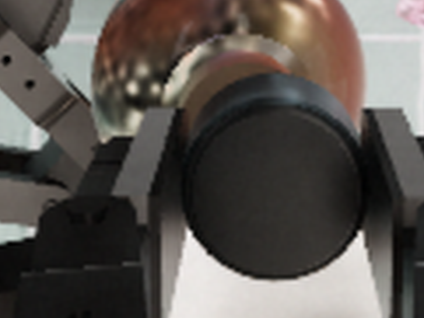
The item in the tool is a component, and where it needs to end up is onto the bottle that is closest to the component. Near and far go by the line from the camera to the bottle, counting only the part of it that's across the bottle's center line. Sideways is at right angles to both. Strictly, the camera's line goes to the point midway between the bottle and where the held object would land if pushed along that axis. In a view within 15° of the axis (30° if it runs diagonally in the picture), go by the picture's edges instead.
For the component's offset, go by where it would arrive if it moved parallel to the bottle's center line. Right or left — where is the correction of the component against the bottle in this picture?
Left

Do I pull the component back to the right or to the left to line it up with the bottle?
left

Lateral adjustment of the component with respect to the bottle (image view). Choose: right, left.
Left

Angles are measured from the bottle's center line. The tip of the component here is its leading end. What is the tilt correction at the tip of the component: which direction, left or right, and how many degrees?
Left, 7°

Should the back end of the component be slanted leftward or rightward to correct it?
It should be slanted rightward.

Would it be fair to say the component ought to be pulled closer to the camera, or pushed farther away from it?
pulled
